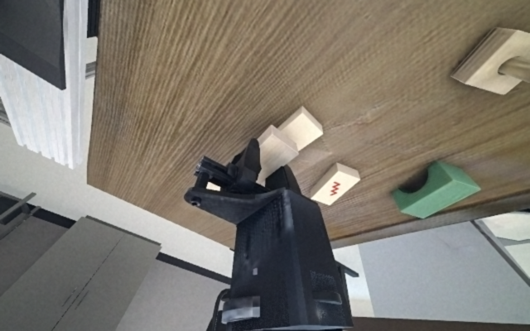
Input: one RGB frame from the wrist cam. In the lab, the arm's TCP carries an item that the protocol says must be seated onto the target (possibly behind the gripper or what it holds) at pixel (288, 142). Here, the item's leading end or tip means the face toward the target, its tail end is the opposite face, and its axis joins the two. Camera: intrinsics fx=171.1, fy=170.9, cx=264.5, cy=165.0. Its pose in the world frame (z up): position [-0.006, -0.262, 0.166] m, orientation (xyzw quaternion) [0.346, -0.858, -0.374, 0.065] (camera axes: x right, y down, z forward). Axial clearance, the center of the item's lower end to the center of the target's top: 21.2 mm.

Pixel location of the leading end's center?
(262, 154)
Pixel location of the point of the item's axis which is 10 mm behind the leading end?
(261, 162)
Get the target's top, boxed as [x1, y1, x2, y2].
[258, 112, 324, 165]
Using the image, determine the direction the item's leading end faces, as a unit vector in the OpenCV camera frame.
[-0.01, -0.70, 0.71]
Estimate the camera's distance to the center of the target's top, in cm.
17.5 cm
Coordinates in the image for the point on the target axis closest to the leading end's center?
(287, 156)
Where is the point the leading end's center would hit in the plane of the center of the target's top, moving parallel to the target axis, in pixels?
(265, 141)
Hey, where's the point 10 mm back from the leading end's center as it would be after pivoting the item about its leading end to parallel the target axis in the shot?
(260, 162)
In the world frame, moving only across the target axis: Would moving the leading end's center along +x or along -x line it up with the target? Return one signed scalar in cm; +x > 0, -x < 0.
-1.74
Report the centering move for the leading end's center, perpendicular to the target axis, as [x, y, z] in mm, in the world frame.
[-17.4, -16.6, 0.0]
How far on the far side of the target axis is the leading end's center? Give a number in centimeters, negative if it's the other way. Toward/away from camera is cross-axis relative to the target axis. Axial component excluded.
0.33
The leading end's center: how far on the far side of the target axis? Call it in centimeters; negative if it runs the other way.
0.33
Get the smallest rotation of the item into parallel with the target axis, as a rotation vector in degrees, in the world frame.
[-5, 7, 0]
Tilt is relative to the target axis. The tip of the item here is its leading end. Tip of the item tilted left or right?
Left
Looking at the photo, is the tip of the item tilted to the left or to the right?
To the left.
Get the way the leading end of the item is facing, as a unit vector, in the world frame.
[0.12, 0.09, -0.99]
